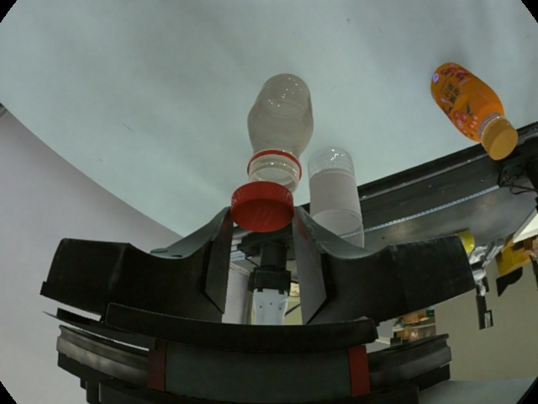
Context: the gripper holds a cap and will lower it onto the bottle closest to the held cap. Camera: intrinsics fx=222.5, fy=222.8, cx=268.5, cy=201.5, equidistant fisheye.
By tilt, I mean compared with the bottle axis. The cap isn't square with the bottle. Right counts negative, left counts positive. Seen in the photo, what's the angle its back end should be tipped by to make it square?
7.0°

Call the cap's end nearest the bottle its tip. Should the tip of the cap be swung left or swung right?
It should be swung right.

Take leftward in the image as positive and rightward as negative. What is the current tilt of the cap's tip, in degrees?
7.0°

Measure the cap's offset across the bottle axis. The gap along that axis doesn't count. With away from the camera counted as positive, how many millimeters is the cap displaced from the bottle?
-3 mm

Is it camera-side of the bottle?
Yes.

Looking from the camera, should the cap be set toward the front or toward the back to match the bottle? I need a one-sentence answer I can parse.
It should be set toward the back.

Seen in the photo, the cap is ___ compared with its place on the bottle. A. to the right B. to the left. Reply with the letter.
B

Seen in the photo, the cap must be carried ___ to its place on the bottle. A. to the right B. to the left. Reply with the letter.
A

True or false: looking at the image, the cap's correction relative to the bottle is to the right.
True
